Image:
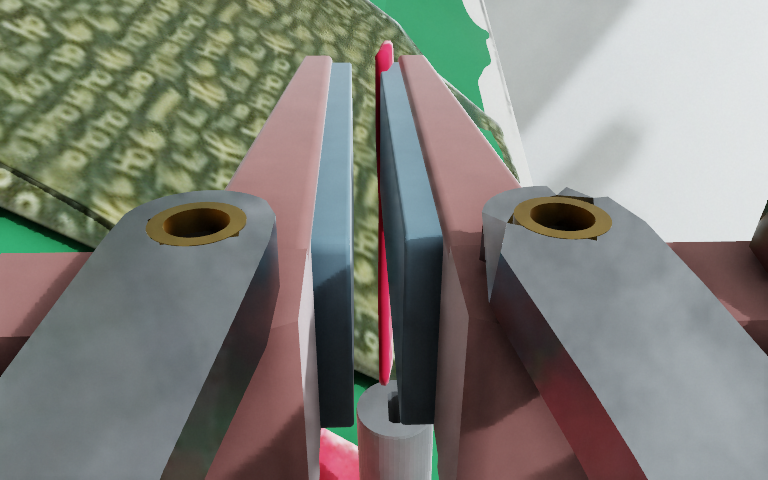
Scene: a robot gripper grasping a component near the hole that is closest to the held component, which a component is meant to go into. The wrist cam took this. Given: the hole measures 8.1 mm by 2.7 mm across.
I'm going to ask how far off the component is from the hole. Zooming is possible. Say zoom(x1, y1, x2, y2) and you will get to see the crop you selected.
zoom(250, 190, 490, 430)
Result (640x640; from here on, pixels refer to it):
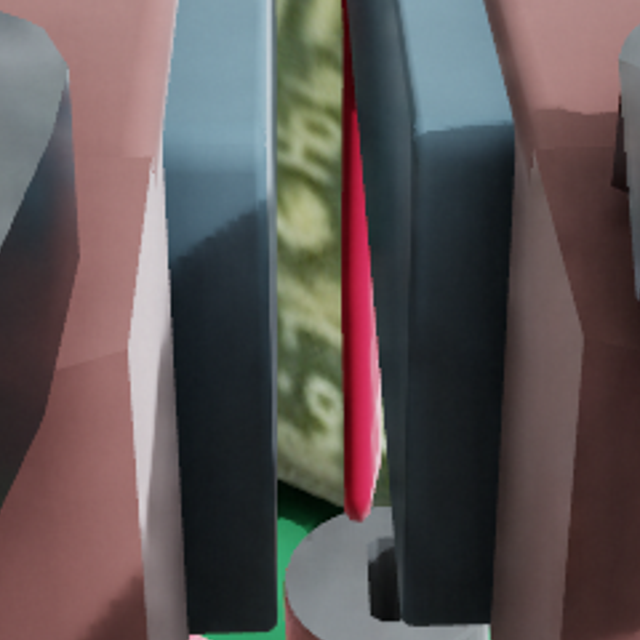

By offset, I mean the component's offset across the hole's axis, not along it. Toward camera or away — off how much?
4.6 mm away from the camera.

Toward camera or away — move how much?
4.6 mm toward the camera.

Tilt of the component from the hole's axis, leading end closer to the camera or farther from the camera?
Closer

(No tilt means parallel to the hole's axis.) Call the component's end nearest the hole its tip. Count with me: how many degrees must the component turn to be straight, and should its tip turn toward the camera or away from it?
6 degrees, away from the camera.

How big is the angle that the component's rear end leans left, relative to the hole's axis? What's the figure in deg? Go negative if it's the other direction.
-1

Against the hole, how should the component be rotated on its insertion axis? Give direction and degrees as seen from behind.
Anticlockwise 12°

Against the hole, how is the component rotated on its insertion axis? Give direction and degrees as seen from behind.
Clockwise 12°

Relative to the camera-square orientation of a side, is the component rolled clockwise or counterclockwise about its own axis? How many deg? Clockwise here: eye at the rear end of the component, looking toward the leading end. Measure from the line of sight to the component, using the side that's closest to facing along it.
10° clockwise

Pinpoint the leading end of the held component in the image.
(362, 498)

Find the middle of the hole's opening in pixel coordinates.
(386, 578)

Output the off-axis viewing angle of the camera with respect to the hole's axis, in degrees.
44

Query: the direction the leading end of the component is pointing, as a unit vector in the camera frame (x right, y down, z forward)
[0.00, 0.90, 0.44]

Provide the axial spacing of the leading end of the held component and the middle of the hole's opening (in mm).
3.3

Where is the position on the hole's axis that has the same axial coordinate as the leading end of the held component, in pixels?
(386, 544)

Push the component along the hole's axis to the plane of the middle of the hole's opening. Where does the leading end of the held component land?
(363, 531)
